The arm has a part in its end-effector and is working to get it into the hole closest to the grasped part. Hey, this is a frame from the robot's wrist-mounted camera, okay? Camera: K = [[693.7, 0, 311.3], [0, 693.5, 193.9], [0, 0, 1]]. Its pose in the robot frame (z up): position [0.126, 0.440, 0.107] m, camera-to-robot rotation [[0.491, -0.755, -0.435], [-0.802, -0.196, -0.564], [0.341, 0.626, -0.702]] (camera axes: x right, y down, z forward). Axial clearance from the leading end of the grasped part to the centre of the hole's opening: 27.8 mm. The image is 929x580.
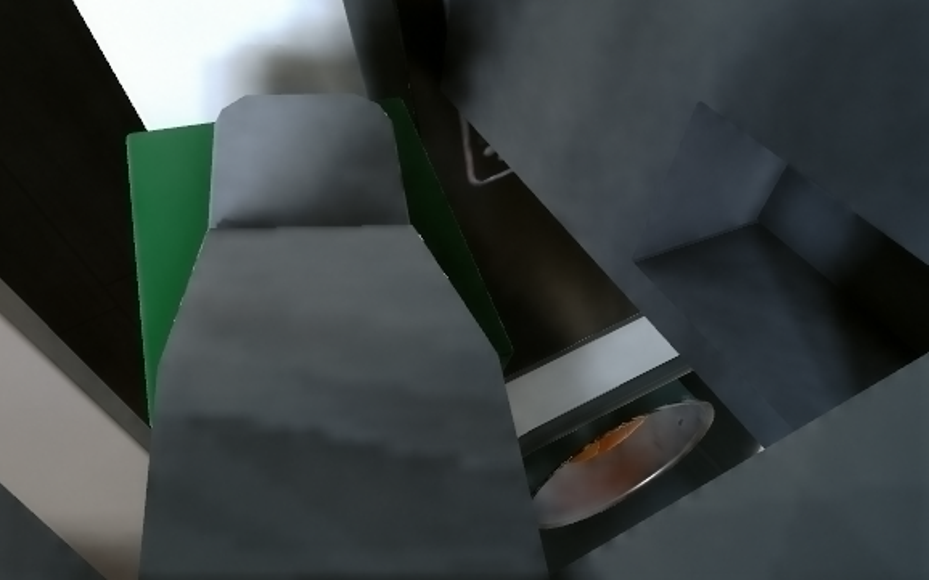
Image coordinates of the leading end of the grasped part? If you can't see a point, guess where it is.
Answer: (432, 266)
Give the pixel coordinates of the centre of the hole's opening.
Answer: (789, 302)
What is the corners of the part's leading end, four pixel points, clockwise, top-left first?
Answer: (402, 95), (517, 351), (464, 443), (380, 213)
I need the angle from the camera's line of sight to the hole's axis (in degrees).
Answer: 46
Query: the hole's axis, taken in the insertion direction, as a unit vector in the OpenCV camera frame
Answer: [0.94, -0.25, 0.24]
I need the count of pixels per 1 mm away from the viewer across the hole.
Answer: 7.7
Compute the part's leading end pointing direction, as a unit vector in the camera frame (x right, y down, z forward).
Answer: [0.97, -0.15, 0.17]
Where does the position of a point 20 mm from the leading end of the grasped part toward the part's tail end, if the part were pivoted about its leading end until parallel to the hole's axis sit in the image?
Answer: (289, 309)
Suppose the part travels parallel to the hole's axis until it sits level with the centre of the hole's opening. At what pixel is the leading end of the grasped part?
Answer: (608, 213)
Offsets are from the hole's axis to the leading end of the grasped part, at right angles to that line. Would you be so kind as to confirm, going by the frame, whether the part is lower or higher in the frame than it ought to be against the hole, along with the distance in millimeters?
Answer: Higher, 16.7 mm
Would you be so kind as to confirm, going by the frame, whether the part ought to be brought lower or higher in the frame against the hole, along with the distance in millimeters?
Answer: Lower, 16.7 mm
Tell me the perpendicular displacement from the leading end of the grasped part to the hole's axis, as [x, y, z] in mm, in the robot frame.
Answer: [8.4, 5.5, 26.0]
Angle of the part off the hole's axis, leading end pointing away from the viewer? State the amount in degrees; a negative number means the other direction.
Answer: -2
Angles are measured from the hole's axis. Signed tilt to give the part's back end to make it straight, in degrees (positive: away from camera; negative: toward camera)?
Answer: -2°
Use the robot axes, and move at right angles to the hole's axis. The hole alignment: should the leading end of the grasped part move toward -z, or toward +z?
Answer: +z
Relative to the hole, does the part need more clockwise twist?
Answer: No.
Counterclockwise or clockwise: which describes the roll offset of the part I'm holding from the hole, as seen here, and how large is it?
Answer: Clockwise, 9°.
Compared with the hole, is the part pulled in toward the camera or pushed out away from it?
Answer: Pushed out
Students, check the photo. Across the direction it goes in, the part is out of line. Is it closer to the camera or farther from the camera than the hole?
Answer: Farther
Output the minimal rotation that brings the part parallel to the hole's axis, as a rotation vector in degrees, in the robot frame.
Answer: [6, 4, 1]
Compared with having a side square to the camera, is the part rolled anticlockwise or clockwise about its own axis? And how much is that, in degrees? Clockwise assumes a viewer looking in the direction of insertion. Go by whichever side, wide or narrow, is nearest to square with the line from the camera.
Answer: 31° anticlockwise
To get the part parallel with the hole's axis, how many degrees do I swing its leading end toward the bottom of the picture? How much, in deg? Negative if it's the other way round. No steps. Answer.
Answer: -7
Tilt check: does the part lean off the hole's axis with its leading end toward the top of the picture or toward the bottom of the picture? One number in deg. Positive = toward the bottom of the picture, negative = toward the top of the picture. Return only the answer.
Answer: 7
